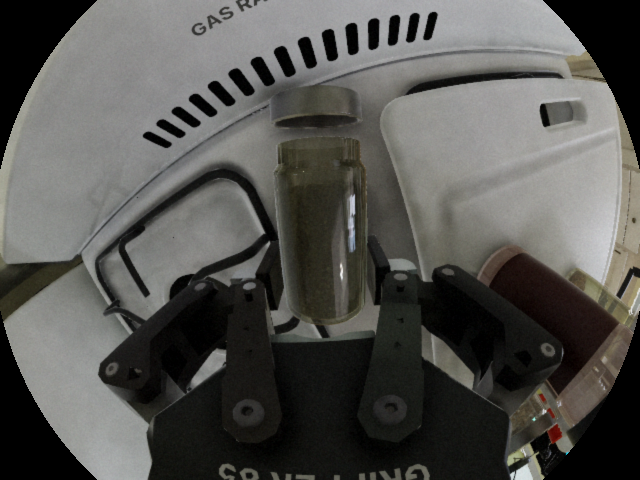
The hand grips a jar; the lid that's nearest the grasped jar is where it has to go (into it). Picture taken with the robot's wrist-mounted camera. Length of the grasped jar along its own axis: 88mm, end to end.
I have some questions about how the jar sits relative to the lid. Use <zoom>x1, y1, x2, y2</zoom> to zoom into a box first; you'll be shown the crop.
<zoom>140, 40, 430, 330</zoom>
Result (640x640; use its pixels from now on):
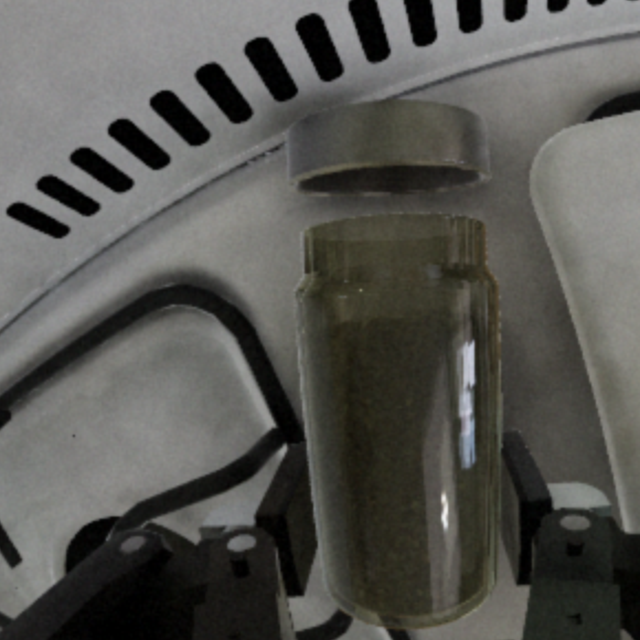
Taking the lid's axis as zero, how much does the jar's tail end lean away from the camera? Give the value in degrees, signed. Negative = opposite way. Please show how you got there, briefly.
If it were straight, the jar would be seen about 86° from end-on
It's seen about 81° from end-on
Its tail end leans 86 - 81 = 5° toward the camera, so its leading end points away from the camera
=> -5
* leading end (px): [392, 228]
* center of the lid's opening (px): [388, 182]
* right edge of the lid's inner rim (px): [479, 179]
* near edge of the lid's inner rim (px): [387, 165]
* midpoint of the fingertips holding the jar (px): [406, 466]
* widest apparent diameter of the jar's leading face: 185 px
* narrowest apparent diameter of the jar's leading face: 28 px
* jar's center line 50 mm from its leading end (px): [404, 447]
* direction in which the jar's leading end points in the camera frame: [-0.05, -0.96, -0.27]
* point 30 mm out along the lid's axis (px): [395, 310]
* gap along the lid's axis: 11.1 mm
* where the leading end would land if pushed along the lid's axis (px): [390, 179]
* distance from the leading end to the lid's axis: 3.5 mm
